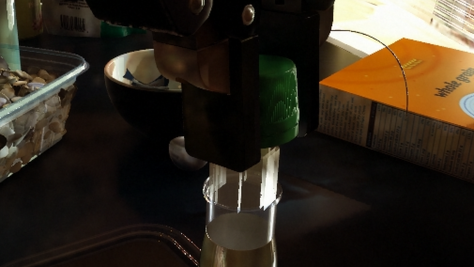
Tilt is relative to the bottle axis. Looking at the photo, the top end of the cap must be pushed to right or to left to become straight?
right
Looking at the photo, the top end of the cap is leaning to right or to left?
left
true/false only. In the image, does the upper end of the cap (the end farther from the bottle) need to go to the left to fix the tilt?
false
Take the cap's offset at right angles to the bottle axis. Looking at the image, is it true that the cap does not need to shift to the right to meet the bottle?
Yes
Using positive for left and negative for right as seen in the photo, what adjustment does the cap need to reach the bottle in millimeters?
+3.2 mm
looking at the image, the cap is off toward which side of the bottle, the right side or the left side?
the right side
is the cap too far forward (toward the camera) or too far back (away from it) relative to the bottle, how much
too far back, 1.1 mm
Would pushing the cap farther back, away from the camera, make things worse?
Yes
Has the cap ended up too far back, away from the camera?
Yes
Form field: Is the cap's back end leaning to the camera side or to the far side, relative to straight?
The back end leans 3° to the far side.
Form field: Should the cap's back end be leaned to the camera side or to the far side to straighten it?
The back end should be leaned 3° to the camera side.
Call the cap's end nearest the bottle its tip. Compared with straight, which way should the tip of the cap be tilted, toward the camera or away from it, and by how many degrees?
Away from the camera, 3°
